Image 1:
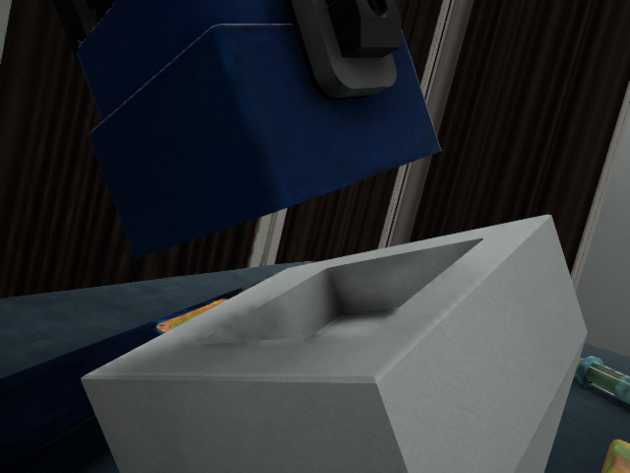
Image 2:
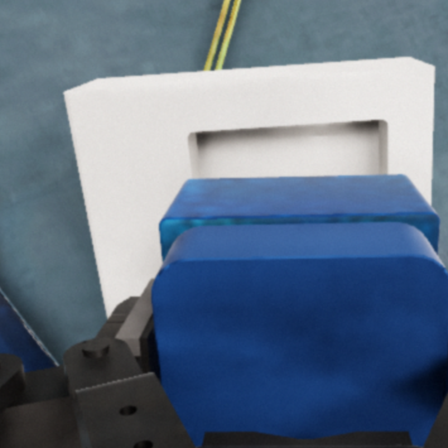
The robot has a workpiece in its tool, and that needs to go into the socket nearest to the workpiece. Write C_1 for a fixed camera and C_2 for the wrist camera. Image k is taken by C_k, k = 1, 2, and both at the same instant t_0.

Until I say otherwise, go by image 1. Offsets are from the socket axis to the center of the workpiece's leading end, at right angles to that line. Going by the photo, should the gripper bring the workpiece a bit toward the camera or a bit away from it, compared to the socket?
A bit away from the camera, 6.5 mm.

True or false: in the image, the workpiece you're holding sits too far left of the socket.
True
